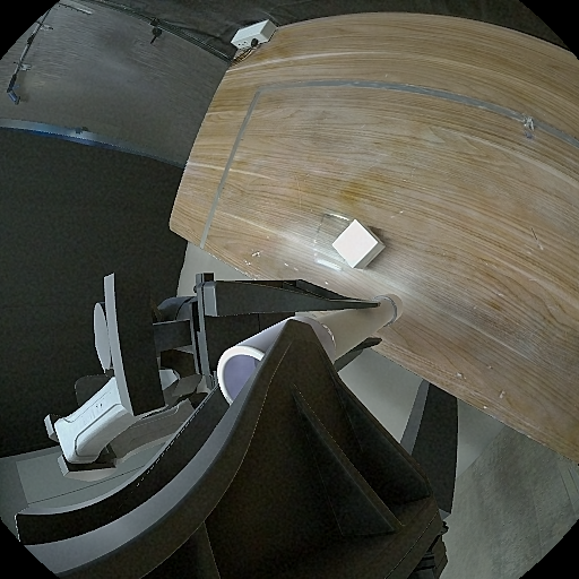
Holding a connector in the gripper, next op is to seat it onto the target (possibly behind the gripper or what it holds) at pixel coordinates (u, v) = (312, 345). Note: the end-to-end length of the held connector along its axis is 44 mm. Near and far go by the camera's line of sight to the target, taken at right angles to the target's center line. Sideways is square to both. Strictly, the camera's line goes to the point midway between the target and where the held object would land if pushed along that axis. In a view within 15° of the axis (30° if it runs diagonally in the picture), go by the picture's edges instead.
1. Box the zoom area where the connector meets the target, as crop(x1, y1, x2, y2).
crop(240, 280, 360, 400)
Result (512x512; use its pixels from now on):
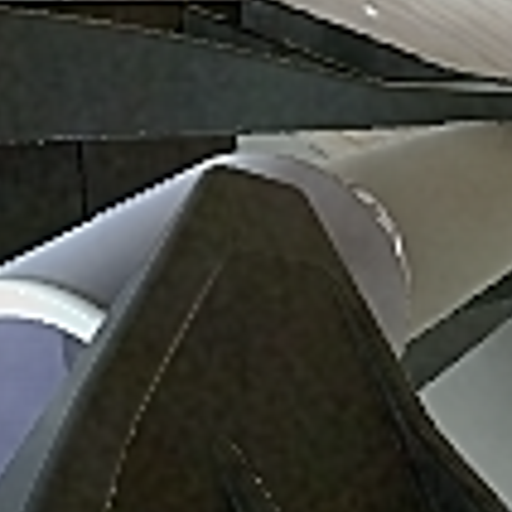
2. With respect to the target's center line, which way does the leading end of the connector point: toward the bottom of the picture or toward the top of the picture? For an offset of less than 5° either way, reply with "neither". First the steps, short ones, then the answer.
Leading end at (274, 289)
10 mm back along its center line: (234, 321)
If it were straight, that would be at (226, 310)
The difference has a component of 13.7 px toward the bottom of the picture
At about 9.19 px/mm, that's 13.7 / 9.19 = 1.5 mm
Its rear end leans asin(1.5 / 10) = 9° that way, so its leading end points toward the top of the picture
Answer: up
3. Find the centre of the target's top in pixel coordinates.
(309, 276)
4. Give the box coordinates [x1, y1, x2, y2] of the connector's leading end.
[150, 149, 412, 417]
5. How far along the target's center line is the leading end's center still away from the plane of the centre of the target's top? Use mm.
8.3 mm
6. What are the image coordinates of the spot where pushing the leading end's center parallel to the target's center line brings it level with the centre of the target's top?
(309, 273)
